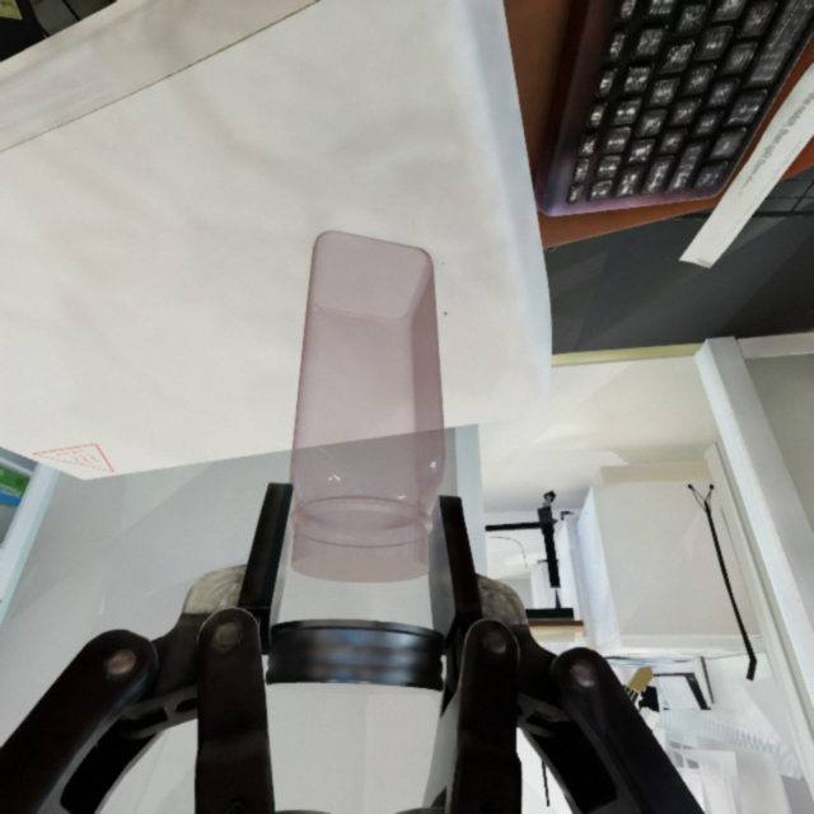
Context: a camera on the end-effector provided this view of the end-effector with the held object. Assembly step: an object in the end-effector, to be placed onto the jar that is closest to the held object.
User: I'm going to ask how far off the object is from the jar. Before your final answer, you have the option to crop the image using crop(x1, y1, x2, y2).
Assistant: crop(230, 470, 500, 740)
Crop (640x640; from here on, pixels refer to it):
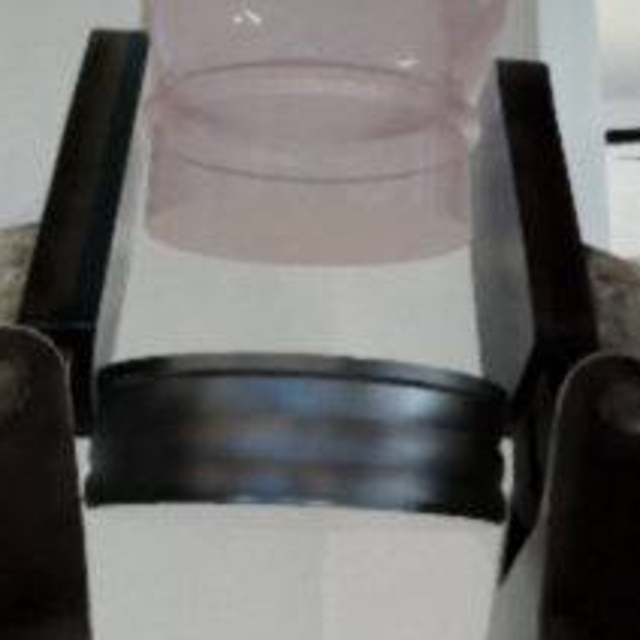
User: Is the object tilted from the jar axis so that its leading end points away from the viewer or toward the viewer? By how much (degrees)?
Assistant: Away, 3°
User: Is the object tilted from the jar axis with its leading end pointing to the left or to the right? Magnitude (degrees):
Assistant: Right, 1°
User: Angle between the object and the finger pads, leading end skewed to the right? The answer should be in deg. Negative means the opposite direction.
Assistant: 1
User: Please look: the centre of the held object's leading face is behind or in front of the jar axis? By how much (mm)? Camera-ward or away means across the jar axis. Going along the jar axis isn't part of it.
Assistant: In front, 0.6 mm
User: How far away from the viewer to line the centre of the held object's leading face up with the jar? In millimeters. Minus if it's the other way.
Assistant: 0.6
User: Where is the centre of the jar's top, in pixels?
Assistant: (310, 236)
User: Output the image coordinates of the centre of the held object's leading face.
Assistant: (301, 390)
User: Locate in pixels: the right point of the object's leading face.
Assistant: (508, 399)
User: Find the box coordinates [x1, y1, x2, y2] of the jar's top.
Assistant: [144, 196, 472, 267]
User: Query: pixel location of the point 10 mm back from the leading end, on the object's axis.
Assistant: (293, 498)
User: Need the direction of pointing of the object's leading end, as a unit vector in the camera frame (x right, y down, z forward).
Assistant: [0.03, -0.84, 0.55]
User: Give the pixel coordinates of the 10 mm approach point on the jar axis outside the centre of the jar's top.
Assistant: (304, 331)
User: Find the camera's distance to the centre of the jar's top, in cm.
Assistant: 13.8 cm
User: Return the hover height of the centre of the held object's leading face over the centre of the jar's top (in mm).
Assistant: 15.9 mm
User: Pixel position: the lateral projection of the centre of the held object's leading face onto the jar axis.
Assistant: (300, 390)
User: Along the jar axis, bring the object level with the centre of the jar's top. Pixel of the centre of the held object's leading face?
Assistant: (311, 235)
